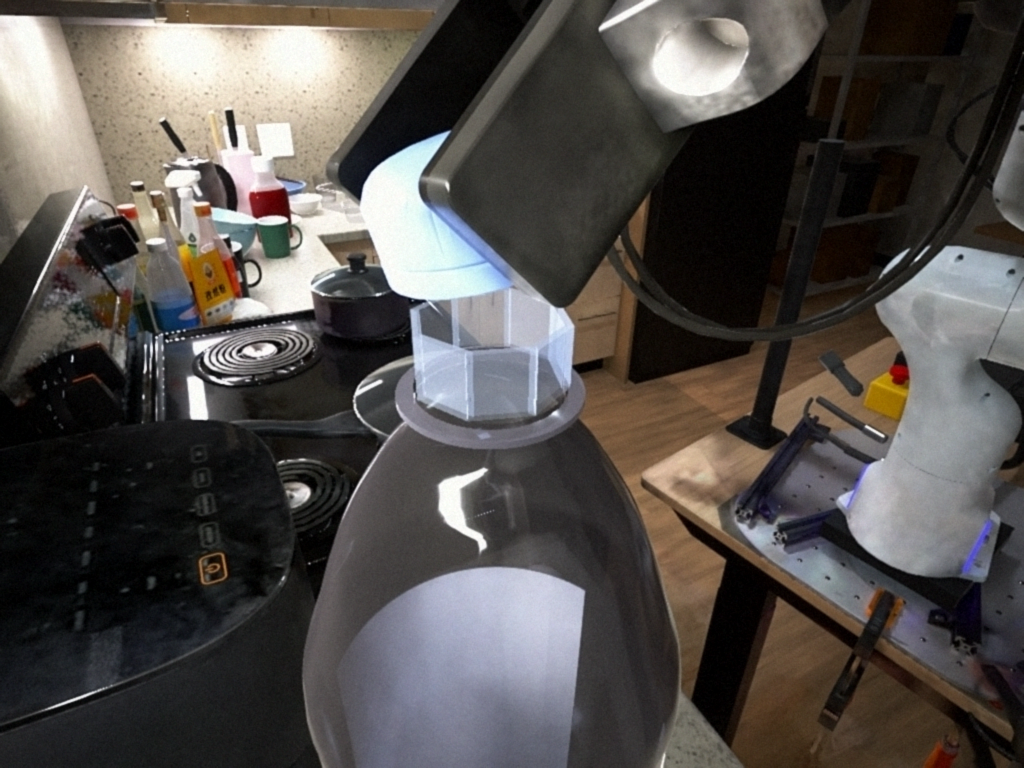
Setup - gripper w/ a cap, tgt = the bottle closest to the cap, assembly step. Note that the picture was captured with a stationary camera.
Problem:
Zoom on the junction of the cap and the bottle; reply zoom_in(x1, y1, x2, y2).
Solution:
zoom_in(300, 120, 640, 460)
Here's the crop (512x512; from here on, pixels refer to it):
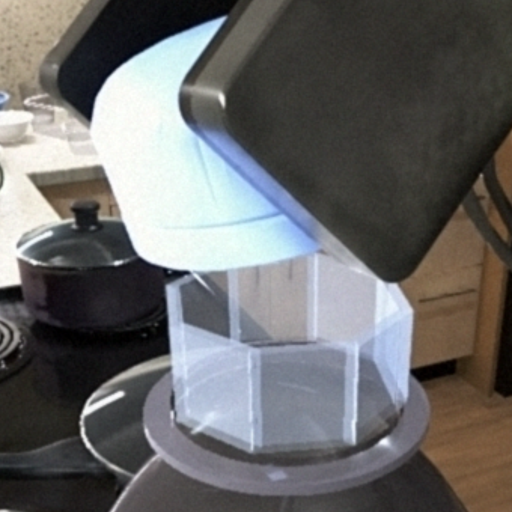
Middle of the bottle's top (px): (285, 296)

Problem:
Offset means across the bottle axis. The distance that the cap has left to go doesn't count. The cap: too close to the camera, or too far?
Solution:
Too close

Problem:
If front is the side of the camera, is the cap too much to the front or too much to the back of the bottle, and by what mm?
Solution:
Too much to the front, 3.5 mm.
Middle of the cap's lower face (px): (294, 191)

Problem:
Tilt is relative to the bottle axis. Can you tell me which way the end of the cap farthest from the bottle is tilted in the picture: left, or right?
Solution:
Left

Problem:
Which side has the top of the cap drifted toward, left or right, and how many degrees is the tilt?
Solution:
Left, 16°
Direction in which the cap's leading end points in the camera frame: [0.26, 0.81, 0.53]
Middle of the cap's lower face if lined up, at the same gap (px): (284, 181)

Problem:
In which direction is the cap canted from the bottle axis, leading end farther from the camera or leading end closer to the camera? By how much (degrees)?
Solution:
Farther, 3°
